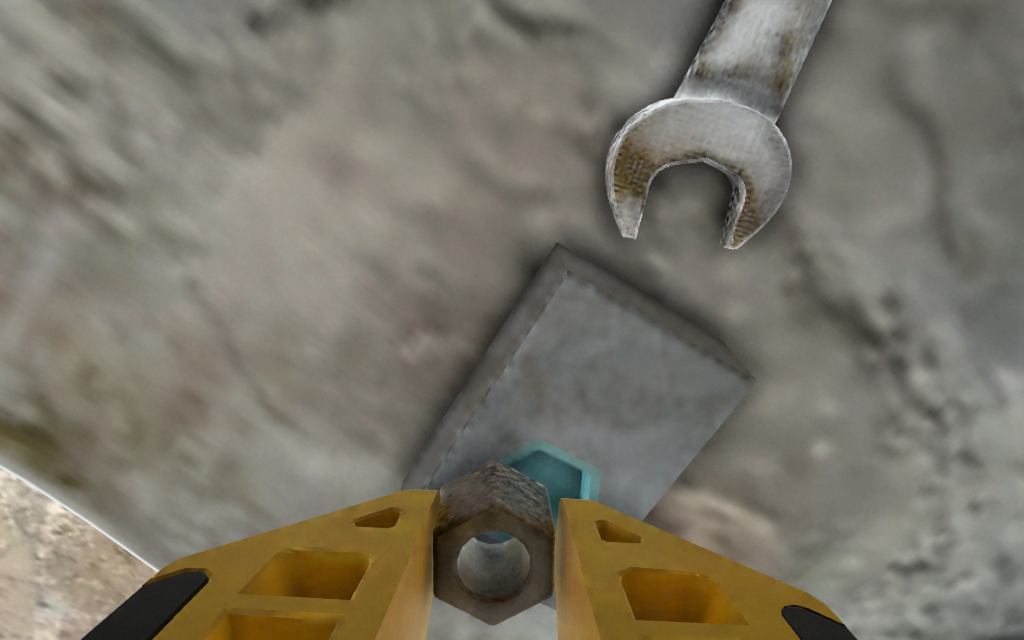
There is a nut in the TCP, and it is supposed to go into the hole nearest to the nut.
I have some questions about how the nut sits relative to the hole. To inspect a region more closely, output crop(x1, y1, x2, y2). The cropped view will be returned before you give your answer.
crop(330, 270, 700, 640)
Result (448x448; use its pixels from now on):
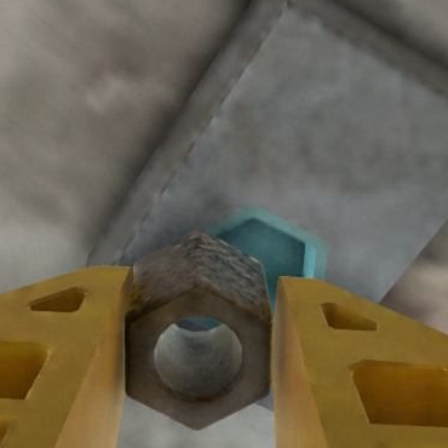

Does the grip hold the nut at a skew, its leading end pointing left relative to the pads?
yes

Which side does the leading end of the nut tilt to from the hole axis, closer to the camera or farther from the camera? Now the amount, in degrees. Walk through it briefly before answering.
If it were straight, the nut would be seen about 39° from end-on
It's seen about 29° from end-on
Its back end leans 39 - 29 = 10° closer to the camera, so its leading end points farther from the camera
Final answer: farther, 10 degrees

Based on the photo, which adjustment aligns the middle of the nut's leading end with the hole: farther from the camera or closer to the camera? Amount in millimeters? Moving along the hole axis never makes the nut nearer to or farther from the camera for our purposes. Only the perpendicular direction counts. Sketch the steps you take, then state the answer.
Leading end at (198, 298), hole at (249, 278)
Gap along the axis ≈ 7.0 mm
Pushed straight in, it lands at (197, 265)
Its miss has a component of 15.8 px closer to the camera
Scale that way ≈ 5.79 px/mm
Offset = 15.8 / 5.79 = 2.7 mm
Final answer: farther, 2.7 mm

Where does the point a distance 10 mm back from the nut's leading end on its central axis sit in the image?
(198, 339)

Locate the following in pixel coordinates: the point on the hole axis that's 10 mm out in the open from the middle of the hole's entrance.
(254, 326)

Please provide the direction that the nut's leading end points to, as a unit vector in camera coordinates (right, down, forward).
[-0.03, -0.20, 0.98]
